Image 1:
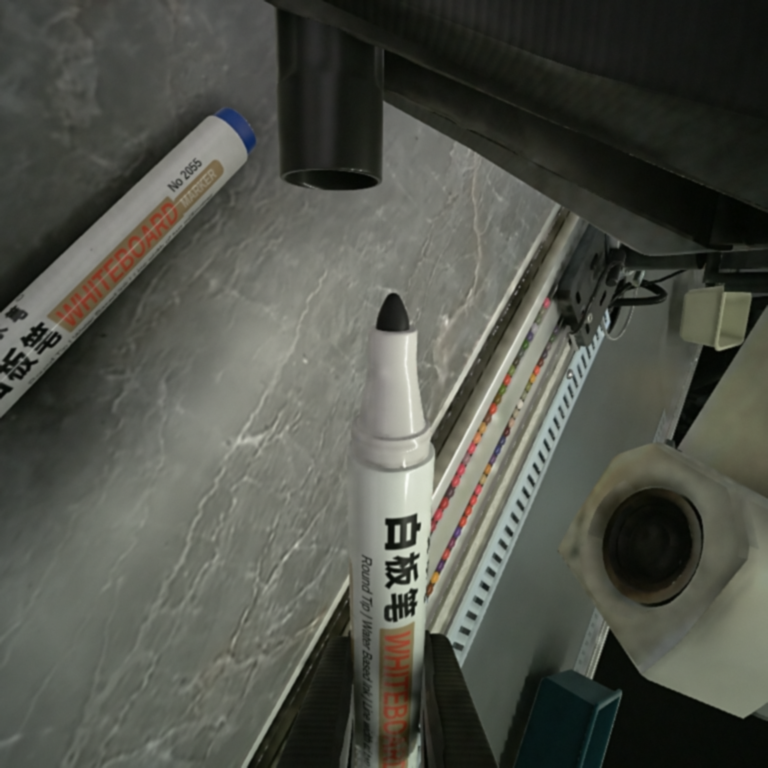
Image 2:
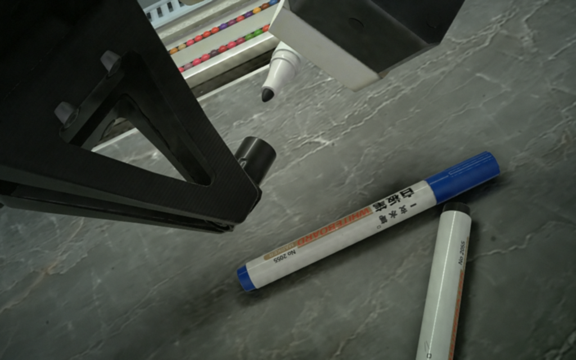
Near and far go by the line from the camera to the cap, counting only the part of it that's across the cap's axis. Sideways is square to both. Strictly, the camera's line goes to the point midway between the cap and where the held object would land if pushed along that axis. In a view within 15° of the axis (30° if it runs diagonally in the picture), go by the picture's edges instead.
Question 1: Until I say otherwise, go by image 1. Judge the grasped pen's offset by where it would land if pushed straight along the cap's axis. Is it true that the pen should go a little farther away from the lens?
Yes
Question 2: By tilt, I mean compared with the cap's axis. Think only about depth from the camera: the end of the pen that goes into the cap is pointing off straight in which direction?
Toward the camera
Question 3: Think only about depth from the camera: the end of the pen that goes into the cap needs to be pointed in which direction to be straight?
Away from the camera
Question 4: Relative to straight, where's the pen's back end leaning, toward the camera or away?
It's leaning away from the camera.
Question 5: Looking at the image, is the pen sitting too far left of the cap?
No
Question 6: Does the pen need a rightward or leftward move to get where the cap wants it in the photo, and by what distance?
Leftward, 8.5 mm
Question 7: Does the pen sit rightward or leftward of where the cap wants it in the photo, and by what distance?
Rightward, 8.5 mm
